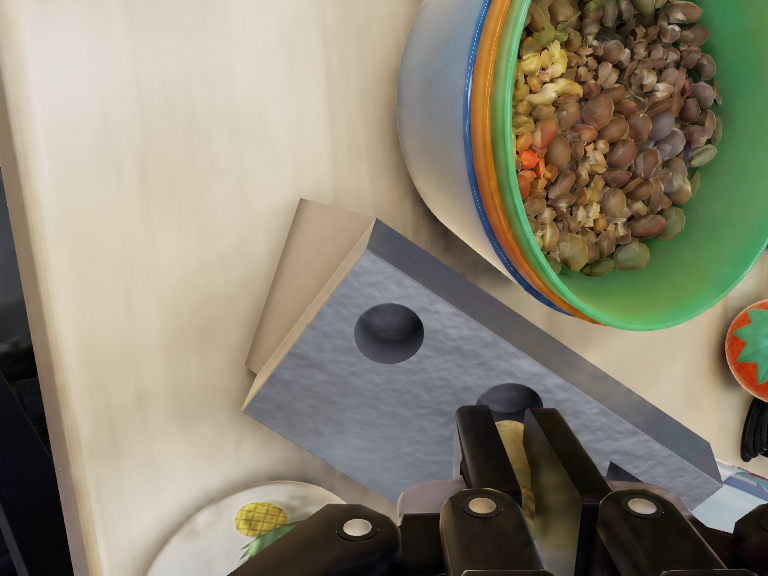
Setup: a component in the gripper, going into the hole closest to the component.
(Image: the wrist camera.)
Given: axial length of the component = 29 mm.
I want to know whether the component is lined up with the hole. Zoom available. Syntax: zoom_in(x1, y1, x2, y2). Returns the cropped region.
zoom_in(420, 300, 650, 530)
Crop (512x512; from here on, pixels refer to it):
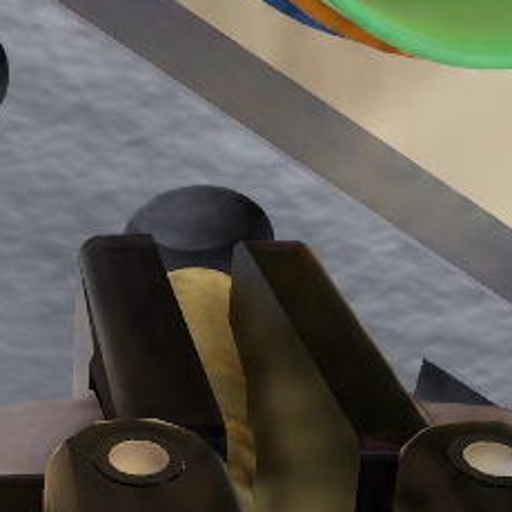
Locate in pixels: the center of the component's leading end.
[186, 318]
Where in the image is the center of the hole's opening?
[197, 248]
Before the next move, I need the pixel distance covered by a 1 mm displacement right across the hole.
9.3
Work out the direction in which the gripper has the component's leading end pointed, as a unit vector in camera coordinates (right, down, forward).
[0.07, -0.47, 0.88]
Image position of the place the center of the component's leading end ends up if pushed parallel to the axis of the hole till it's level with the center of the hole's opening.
[186, 183]
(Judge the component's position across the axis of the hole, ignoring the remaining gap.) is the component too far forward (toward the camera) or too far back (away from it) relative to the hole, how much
too far forward, 8.6 mm
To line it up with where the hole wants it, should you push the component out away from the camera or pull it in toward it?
Push out
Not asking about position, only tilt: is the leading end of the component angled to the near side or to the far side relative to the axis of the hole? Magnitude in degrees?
Far side, 1.2°
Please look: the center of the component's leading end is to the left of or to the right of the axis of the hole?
Left
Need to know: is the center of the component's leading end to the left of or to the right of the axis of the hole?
Left
